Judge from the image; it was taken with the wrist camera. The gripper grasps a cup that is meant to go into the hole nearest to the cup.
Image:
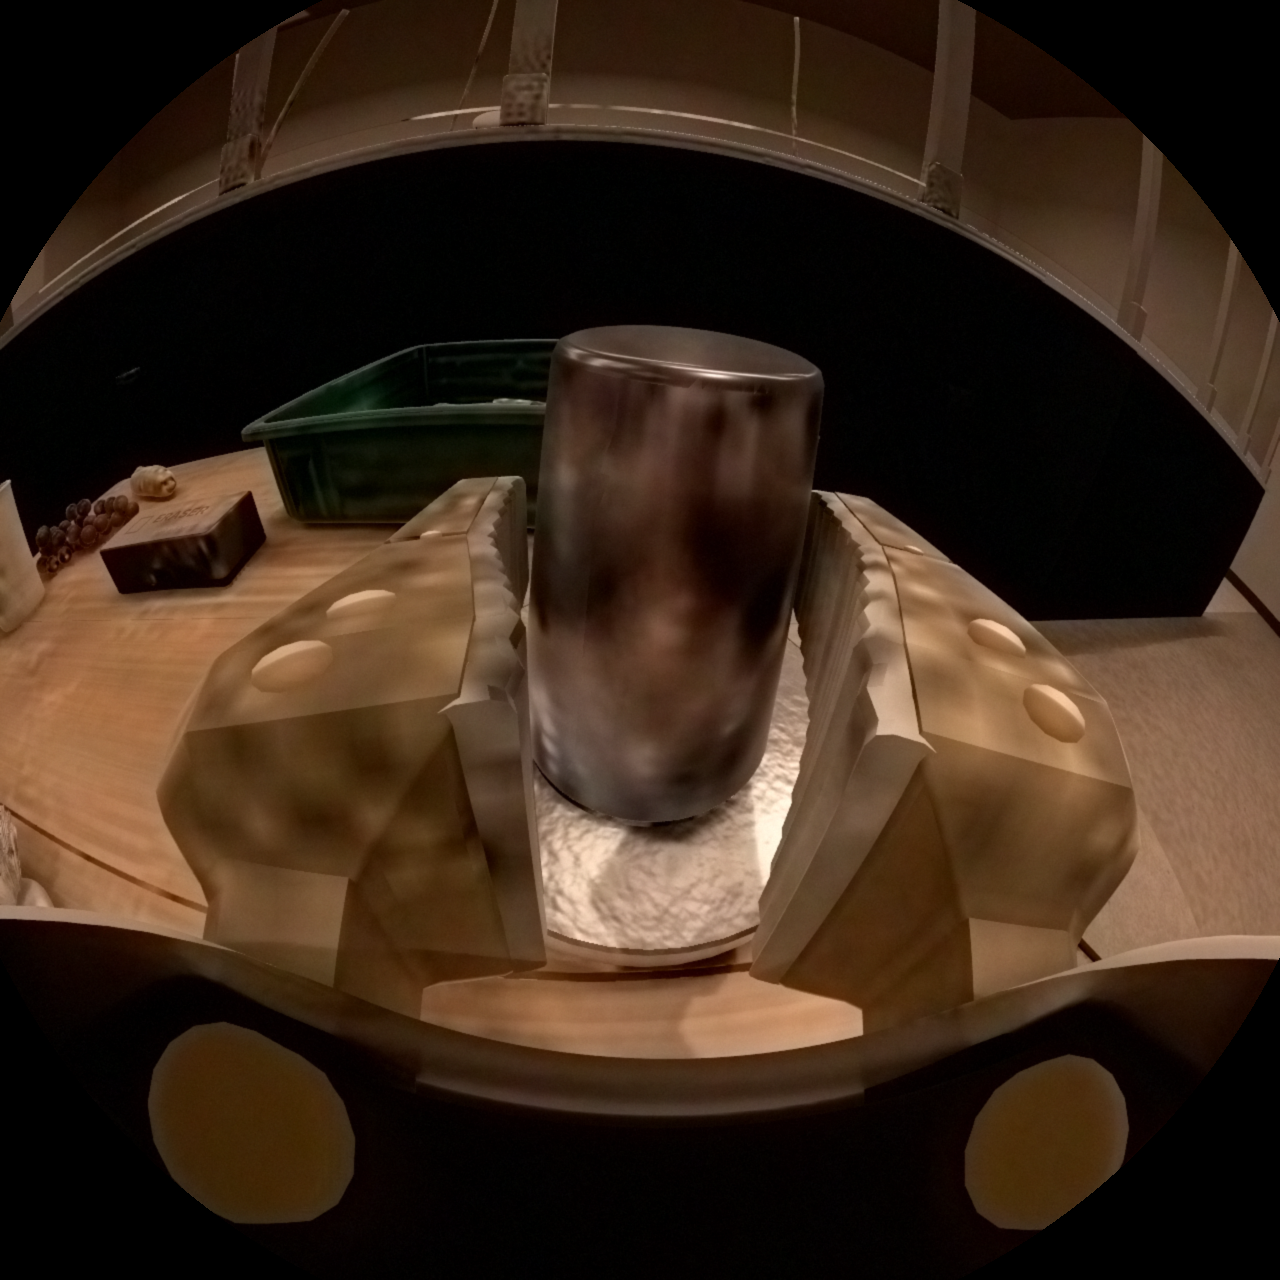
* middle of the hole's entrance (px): [644, 720]
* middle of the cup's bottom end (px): [646, 710]
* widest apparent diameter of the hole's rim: 234 px
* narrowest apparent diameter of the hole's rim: 183 px
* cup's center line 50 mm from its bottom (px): [663, 576]
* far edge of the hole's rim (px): [654, 642]
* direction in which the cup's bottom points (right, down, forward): [-0.07, 0.72, 0.69]
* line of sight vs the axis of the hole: 39 degrees
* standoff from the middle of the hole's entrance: 1.03 cm
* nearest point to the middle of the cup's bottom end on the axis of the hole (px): [647, 699]
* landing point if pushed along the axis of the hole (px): [643, 731]
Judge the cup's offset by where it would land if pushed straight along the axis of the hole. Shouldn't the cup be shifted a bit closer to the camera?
No
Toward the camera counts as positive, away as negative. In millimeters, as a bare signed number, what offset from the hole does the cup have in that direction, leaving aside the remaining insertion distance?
4.3
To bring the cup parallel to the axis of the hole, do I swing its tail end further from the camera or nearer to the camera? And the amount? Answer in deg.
further, 1 degree
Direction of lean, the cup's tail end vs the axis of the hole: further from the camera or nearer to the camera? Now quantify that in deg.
nearer, 1 degree
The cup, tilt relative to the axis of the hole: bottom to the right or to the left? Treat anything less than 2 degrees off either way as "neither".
neither
